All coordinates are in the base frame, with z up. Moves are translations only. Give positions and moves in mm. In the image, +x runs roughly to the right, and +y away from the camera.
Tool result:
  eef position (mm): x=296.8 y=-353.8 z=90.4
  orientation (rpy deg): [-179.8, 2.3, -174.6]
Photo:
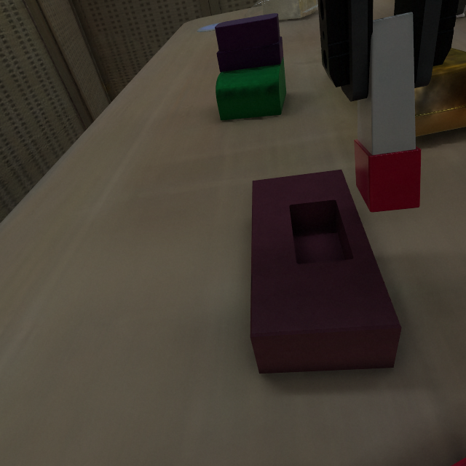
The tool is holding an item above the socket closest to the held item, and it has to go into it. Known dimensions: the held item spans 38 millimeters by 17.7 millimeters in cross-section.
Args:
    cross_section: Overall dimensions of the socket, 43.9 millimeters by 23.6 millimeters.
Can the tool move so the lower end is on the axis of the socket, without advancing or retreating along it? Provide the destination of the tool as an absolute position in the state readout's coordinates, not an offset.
x=268.8 y=-354.1 z=90.4
